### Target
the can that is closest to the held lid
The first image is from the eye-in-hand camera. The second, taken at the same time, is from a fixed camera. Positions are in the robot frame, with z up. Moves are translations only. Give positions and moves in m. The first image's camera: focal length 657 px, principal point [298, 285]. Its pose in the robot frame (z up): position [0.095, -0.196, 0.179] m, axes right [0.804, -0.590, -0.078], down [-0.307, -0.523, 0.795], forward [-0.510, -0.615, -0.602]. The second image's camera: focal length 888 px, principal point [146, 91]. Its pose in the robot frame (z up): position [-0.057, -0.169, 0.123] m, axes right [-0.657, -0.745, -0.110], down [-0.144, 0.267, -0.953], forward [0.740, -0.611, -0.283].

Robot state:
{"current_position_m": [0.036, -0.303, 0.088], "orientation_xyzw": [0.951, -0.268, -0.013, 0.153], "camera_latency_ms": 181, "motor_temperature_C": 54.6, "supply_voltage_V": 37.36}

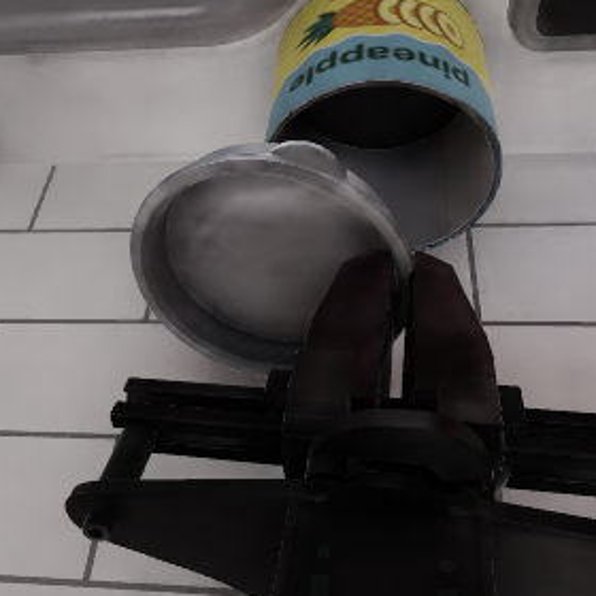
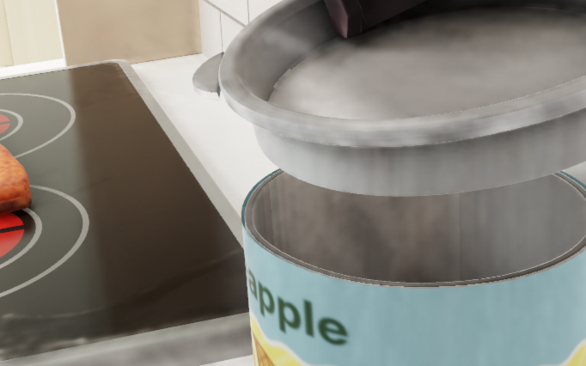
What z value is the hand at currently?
0.088
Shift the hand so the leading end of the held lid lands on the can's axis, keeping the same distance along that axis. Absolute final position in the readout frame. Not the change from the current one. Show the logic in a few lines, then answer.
Now at [0.036, -0.303, 0.088]
Move by [0.017, -0.017, 0.000]
x: 0.036 + 0.017 = 0.053
y: -0.303 - 0.017 = -0.320
z: 0.088 + 0.000 = 0.088
So: [0.053, -0.320, 0.088]
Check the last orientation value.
[0.951, -0.268, -0.013, 0.153]
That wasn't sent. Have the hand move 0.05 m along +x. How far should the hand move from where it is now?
[0.050, 0.000, 0.000]
